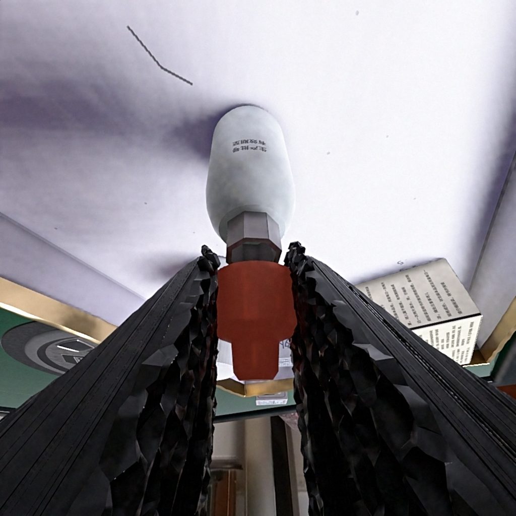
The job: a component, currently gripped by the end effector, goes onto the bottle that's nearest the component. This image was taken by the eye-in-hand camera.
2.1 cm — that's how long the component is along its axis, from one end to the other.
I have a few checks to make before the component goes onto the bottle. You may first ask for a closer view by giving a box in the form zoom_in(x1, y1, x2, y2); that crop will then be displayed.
zoom_in(120, 170, 380, 430)
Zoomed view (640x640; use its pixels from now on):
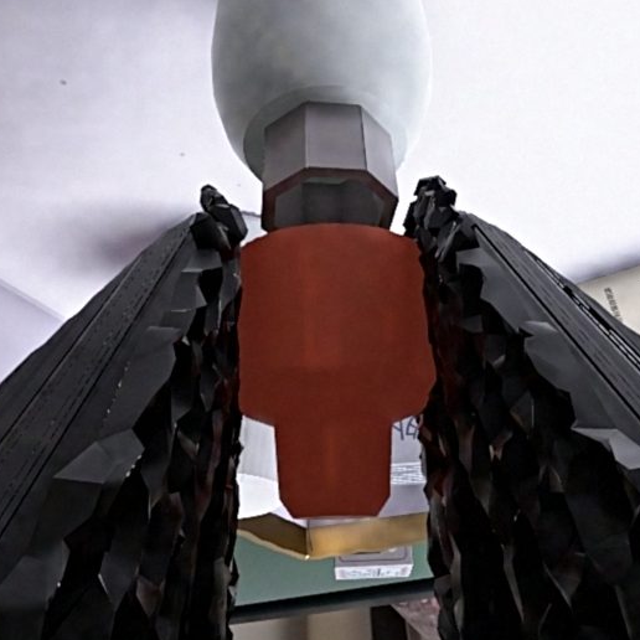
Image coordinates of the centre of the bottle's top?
(328, 214)
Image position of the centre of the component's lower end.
(330, 269)
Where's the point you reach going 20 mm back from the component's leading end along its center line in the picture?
(334, 503)
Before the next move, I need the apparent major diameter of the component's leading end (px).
204 px
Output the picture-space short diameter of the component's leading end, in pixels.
81 px
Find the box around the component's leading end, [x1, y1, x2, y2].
[227, 222, 431, 304]
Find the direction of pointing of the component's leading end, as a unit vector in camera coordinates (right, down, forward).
[-0.03, -0.88, 0.47]
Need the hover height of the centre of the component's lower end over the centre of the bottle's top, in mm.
6.5 mm
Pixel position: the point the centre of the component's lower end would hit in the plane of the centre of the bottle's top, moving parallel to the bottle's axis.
(328, 215)
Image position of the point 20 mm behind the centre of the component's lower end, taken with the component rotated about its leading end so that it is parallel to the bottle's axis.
(336, 493)
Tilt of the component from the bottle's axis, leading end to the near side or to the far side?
near side
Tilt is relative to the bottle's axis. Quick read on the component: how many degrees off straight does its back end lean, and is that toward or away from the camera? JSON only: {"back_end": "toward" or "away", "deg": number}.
{"back_end": "away", "deg": 11}
